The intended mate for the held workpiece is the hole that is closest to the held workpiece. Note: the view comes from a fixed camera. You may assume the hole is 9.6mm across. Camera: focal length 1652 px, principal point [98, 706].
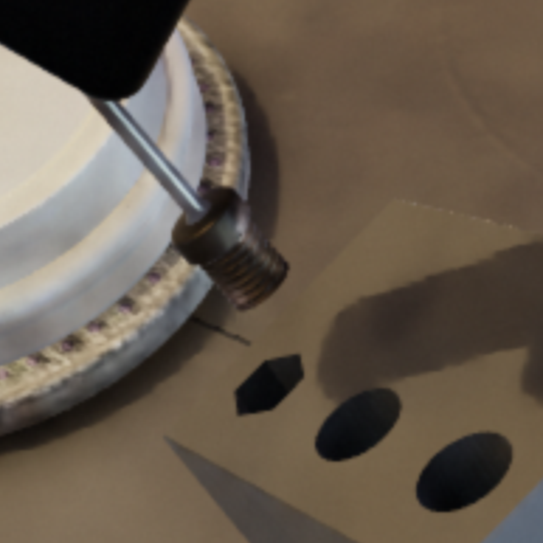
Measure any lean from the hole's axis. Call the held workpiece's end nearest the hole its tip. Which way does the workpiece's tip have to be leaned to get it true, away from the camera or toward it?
Away
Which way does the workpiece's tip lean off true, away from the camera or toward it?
Toward
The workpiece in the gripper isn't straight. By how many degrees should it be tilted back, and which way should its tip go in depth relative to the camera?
4°, tip away from the camera
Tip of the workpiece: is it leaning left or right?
Right.
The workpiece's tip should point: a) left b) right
a
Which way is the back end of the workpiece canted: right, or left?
It's canted left.
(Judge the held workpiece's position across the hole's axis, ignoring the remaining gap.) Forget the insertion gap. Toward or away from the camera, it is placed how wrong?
Too far away from the camera
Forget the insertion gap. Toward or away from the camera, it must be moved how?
Toward the camera
